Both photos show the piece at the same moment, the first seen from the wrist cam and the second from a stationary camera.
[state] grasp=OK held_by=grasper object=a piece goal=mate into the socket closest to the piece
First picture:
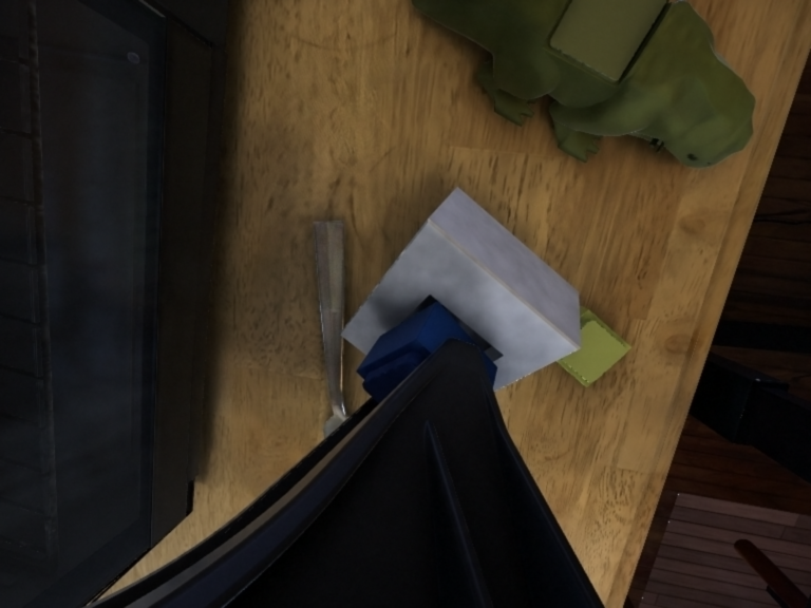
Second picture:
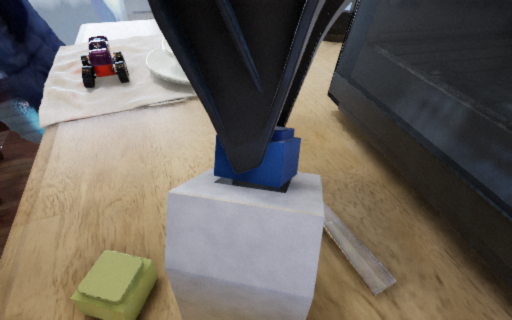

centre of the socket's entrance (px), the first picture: x=438, y=347
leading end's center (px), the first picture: x=435, y=350
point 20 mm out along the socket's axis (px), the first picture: x=420, y=387
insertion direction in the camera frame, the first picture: [0.38, -0.56, 0.74]
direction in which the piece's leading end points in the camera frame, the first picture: [0.37, -0.56, 0.74]
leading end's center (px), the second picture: x=257, y=175
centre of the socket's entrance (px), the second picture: x=256, y=179
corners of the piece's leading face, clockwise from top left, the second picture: x=213, y=175, x=241, y=165, x=297, y=174, x=279, y=188
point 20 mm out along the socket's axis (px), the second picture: x=260, y=139
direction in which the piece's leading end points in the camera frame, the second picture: [-0.08, 0.98, 0.18]
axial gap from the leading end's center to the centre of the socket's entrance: 2 mm
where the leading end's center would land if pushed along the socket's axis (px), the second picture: x=257, y=179
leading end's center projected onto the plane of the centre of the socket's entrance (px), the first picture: x=437, y=346
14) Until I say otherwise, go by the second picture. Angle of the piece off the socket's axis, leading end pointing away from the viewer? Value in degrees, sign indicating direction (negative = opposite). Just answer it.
0
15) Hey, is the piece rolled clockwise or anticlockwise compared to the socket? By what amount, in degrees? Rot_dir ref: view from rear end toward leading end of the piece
10 degrees clockwise
